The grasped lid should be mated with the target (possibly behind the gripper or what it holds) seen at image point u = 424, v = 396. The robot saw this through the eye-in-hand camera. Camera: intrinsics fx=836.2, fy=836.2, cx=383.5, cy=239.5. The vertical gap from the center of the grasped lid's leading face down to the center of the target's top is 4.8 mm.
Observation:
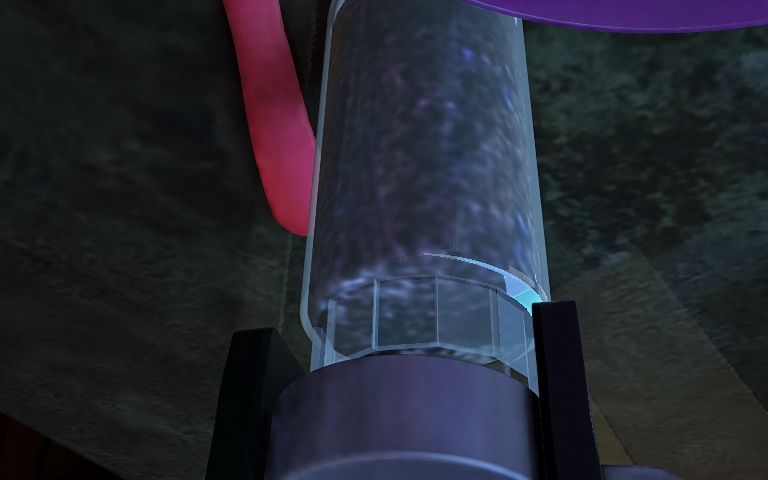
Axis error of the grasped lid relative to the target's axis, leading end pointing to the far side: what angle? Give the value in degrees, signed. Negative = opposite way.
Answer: 4
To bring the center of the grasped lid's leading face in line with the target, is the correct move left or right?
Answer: right
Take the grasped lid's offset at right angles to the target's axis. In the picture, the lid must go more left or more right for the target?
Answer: More right
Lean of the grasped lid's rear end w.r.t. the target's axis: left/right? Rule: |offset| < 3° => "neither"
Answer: neither
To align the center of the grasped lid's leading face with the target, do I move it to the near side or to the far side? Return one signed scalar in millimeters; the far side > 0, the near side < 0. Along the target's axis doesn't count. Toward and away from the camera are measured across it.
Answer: 0.4
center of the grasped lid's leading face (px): [410, 424]
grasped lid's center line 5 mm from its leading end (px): [409, 454]
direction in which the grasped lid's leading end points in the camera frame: [0.04, -0.78, 0.62]
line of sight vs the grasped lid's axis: 64°
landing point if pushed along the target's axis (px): [410, 395]
